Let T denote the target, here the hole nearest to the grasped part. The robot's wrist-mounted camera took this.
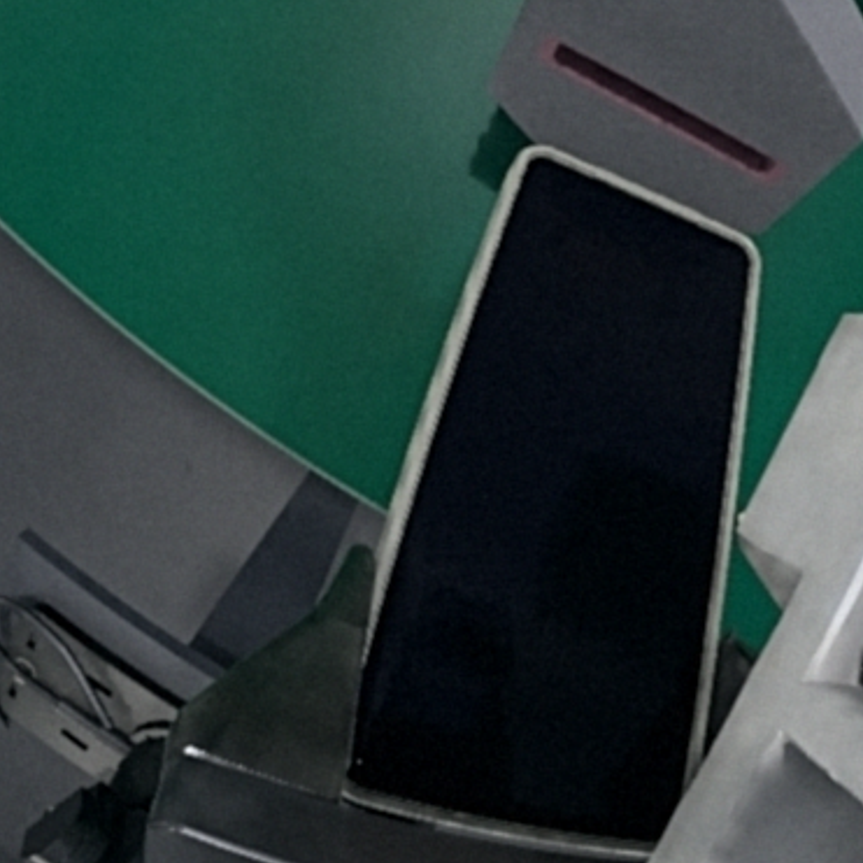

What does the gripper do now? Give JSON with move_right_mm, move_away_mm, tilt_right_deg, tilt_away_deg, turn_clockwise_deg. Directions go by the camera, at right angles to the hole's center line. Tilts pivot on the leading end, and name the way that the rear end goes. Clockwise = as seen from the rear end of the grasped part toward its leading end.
{"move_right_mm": -2.9, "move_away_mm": -4.2, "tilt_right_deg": -6, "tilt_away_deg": 3, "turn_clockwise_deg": -1}
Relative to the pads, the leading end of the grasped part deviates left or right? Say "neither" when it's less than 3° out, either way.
neither
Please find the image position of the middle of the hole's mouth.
(664, 112)
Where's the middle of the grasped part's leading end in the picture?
(642, 198)
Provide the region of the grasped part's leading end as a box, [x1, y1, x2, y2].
[534, 144, 747, 247]
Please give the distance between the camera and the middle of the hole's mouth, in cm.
23.7 cm
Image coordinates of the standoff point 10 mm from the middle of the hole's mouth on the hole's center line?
(655, 135)
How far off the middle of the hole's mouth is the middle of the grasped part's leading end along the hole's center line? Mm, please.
30.3 mm
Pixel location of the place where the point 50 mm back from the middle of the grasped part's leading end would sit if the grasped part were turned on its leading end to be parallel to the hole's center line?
(587, 351)
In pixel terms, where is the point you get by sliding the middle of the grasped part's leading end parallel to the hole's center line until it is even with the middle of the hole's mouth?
(670, 125)
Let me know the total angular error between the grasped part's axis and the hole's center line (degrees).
6°
